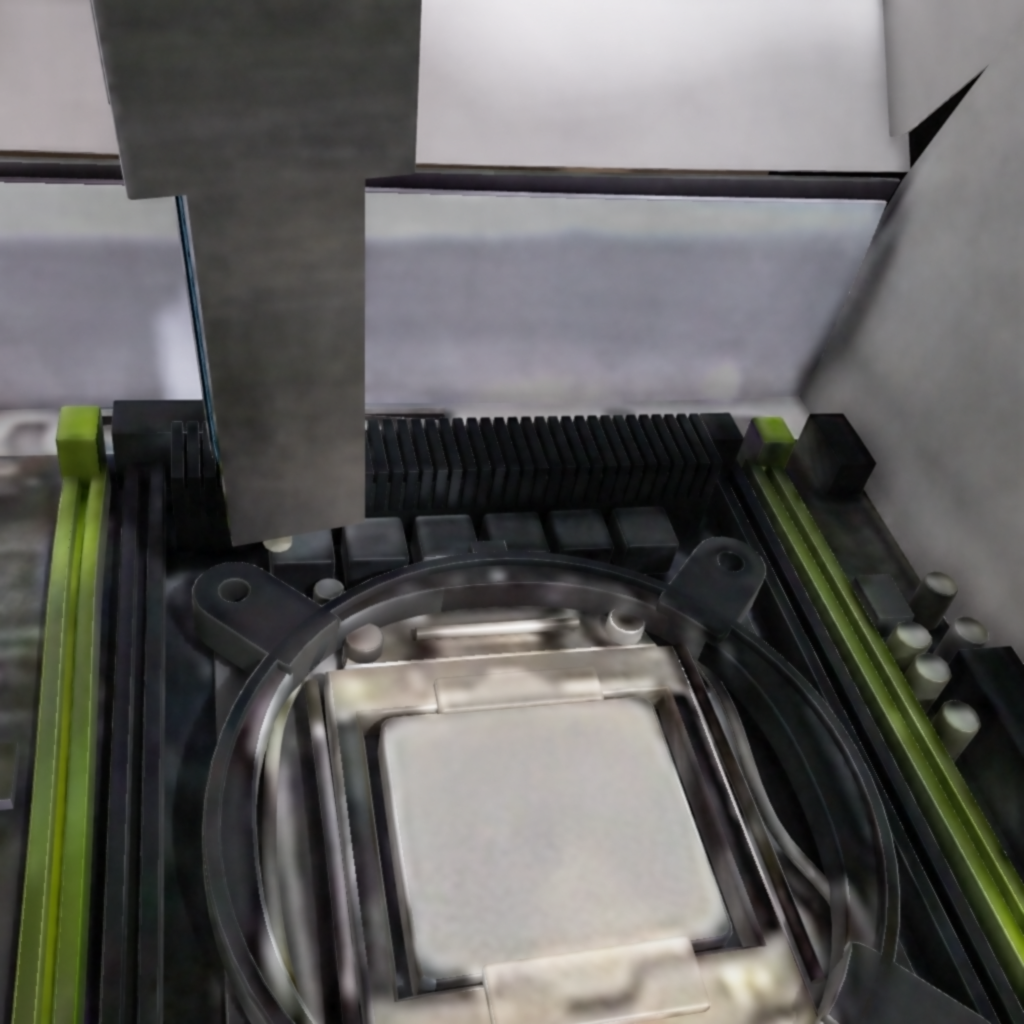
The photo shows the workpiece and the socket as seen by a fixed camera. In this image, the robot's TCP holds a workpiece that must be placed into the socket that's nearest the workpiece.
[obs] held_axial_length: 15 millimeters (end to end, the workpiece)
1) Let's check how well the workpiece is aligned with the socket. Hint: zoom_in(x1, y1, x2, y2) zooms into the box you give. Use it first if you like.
zoom_in(170, 460, 370, 660)
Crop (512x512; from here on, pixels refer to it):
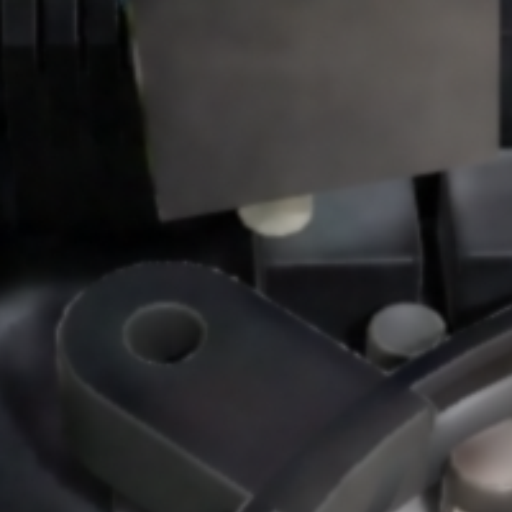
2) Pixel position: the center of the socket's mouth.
[164, 333]
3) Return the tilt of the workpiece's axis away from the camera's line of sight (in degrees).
44
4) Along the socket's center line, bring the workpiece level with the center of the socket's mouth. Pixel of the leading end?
[273, 336]
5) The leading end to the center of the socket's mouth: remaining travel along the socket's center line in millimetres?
10.0 mm
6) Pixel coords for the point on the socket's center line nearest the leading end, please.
[162, 210]
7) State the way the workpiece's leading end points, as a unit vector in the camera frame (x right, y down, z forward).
[-0.16, 0.71, 0.69]
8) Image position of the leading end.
[275, 214]
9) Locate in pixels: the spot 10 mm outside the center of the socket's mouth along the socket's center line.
[162, 210]
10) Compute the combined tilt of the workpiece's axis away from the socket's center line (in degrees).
1
